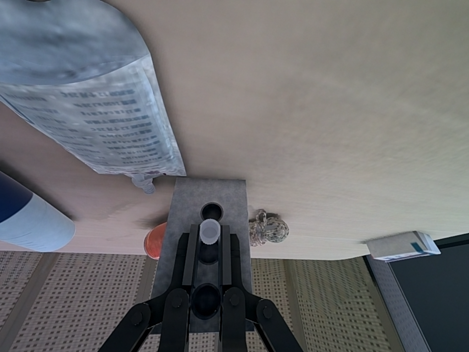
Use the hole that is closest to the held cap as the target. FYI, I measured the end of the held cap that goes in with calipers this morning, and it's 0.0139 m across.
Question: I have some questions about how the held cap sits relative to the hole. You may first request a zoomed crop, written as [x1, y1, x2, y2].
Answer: [160, 200, 260, 300]
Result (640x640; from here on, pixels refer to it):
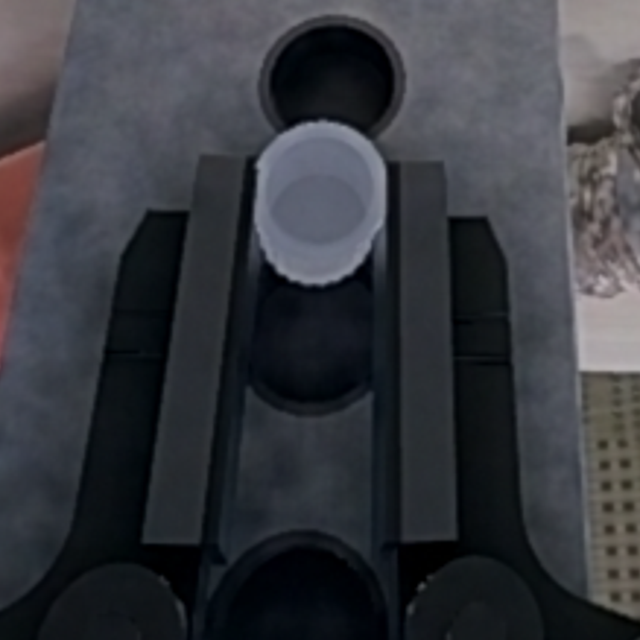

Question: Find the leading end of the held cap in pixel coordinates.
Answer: [317, 226]

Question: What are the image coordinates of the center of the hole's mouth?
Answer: [316, 324]

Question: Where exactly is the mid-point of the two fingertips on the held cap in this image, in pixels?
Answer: [318, 246]

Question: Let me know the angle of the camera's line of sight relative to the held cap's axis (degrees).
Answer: 13 deg

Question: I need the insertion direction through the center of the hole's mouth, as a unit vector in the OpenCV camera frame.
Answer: [-0.08, 0.57, 0.82]

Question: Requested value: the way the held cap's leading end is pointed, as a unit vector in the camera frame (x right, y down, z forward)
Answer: [-0.14, 0.53, 0.84]

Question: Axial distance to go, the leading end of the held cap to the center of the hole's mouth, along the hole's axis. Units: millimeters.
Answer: Can't tell exactly from nearly end-on: roughly 0 to 15 mm. A side view would settle it.

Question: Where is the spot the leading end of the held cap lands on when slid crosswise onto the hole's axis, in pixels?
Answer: [312, 306]

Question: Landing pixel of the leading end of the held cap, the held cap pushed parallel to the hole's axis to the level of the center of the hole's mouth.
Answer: [320, 248]

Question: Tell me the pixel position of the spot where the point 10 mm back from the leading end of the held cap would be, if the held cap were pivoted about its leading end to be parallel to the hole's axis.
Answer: [313, 201]

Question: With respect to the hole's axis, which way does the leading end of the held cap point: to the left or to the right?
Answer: Left

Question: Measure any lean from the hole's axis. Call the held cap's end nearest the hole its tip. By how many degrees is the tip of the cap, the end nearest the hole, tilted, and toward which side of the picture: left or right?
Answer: 3° to the left

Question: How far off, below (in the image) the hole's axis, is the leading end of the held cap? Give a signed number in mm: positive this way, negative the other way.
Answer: -9

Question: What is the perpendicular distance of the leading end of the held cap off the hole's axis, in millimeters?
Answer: 9 mm
